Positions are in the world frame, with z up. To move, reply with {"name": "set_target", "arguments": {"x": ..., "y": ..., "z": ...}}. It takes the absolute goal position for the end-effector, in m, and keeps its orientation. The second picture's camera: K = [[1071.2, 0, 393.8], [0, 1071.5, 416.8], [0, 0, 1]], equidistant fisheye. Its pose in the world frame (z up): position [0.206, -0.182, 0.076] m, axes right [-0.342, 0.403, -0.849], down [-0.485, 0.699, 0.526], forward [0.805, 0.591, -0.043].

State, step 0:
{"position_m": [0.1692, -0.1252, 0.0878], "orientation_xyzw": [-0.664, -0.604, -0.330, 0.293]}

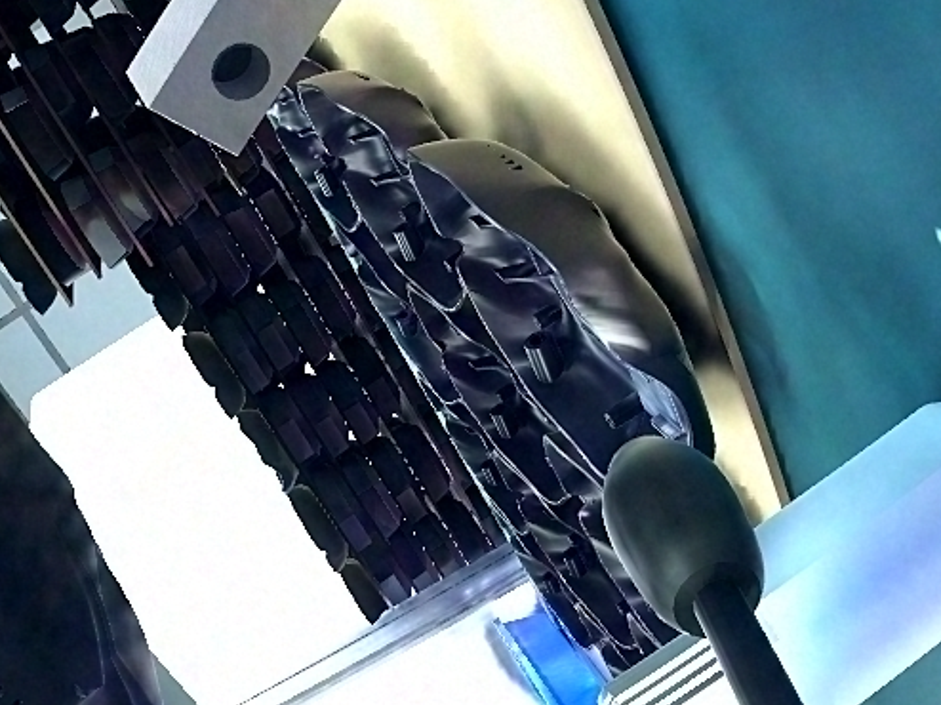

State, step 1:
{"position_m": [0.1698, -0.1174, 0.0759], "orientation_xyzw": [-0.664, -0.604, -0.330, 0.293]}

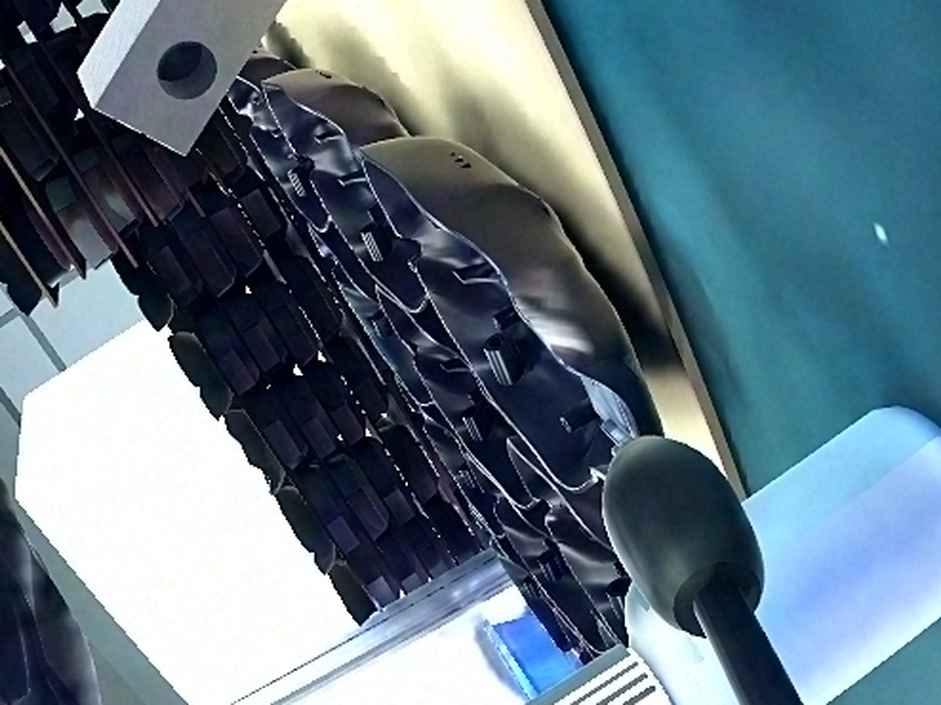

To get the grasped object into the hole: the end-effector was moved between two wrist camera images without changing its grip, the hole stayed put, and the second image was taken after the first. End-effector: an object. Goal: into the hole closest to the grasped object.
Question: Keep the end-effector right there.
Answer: {"name": "set_target", "arguments": {"x": 0.1698, "y": -0.1174, "z": 0.0759}}
